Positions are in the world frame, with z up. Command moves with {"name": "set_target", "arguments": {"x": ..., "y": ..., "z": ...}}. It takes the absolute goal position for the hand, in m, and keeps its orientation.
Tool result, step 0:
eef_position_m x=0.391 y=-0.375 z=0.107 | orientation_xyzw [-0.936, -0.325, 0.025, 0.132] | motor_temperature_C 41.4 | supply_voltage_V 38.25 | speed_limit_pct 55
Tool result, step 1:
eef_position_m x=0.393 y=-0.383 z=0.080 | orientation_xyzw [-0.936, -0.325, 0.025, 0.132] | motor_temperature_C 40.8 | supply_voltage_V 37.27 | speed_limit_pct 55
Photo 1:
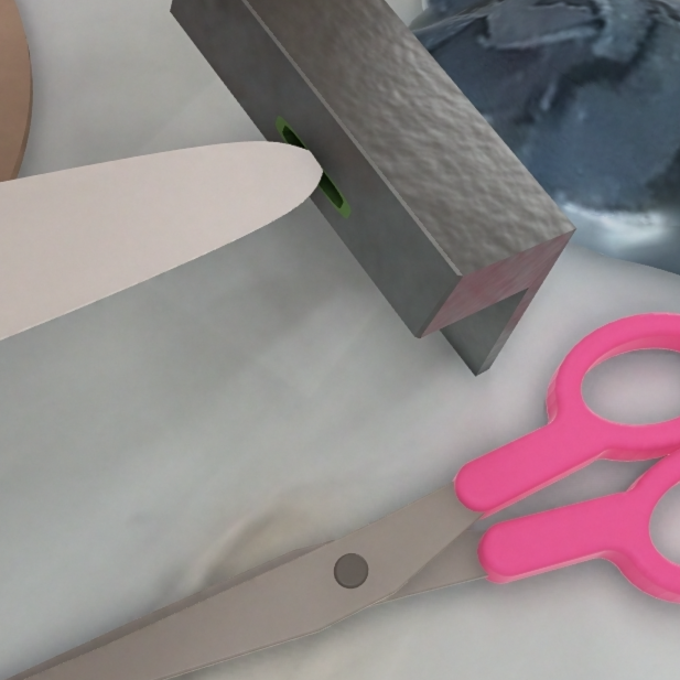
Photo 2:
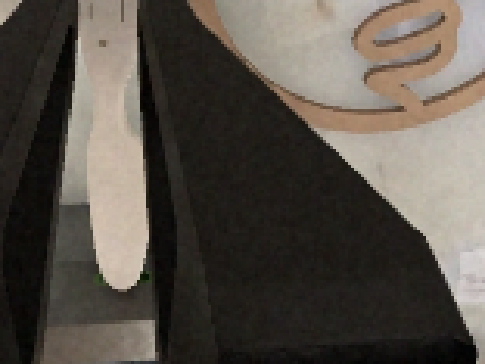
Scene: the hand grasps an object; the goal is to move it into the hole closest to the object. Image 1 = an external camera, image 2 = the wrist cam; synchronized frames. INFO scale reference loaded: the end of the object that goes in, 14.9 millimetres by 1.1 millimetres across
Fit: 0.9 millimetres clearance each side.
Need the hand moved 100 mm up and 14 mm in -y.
{"name": "set_target", "arguments": {"x": 0.393, "y": -0.397, "z": 0.180}}
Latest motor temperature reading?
40.8 C
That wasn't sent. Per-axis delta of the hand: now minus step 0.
x=0.002 y=-0.008 z=-0.027
